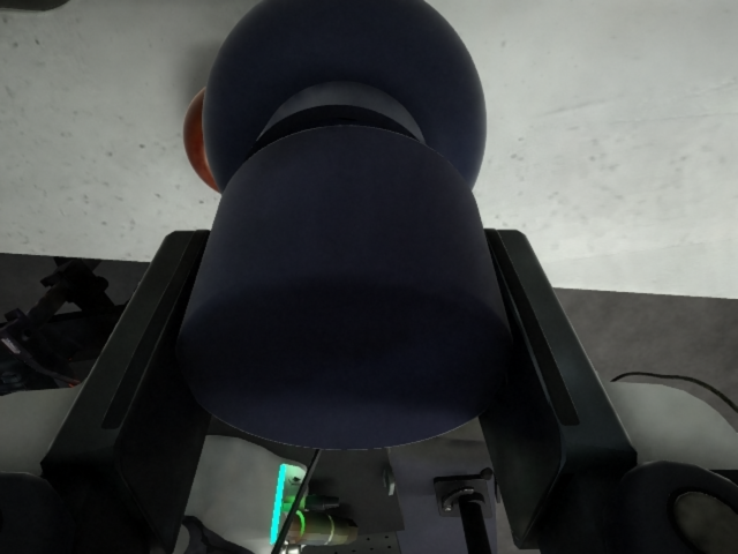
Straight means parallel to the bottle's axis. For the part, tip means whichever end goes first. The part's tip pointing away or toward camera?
toward

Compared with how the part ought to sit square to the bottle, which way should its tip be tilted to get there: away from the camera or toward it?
Away from the camera

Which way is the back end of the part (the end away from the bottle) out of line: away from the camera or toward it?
Away from the camera

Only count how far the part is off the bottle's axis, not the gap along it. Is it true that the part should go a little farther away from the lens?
No

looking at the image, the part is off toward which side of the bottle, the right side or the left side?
the right side

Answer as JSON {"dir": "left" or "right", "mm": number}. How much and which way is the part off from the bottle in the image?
{"dir": "right", "mm": 1.9}
